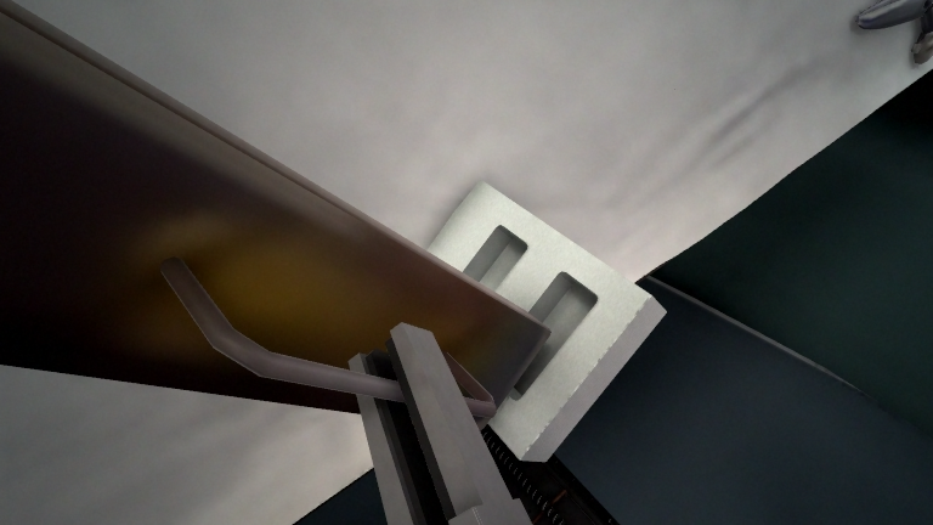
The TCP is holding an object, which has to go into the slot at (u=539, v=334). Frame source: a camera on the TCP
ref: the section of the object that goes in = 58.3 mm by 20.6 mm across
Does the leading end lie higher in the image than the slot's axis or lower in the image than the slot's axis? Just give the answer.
lower
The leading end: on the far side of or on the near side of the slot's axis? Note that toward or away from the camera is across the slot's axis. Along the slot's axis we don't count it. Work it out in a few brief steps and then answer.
Leading end at [503, 369], slot at [539, 334]
Gap along the axis ≈ 2.6 mm
Pushed straight in, it lands at [506, 370]
Its miss has a component of 17.6 px to the far side
Scale that way ≈ 1.85 px/mm
Offset = 17.6 / 1.85 = 9.5 mm
So: far side
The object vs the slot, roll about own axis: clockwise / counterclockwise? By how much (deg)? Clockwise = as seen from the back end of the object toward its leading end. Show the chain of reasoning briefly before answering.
Across its leading end, its midline runs from [469, 418] to [538, 321]
Matched to the slot, that would run from [467, 415] to [541, 323]
So it's rolled about 3° counterclockwise
So: 3° counterclockwise
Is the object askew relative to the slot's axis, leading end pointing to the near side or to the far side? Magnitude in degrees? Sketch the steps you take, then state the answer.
Leading end at [503, 369]
50 mm back along its center line: [447, 349]
If it were straight, that would be at [444, 349]
The difference has a component of 2.9 px to the near side
At about 1.99 px/mm, that's 2.9 / 1.99 = 1.5 mm
Its back end leans asin(1.5 / 50) = 2° that way, so its leading end points to the far side
So: 2° to the far side
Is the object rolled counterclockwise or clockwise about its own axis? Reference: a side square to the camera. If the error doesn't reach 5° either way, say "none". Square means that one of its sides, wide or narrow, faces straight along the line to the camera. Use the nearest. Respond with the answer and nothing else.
clockwise
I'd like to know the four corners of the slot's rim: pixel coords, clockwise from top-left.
[561, 269], [600, 297], [516, 403], [483, 369]
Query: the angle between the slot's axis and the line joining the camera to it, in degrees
28
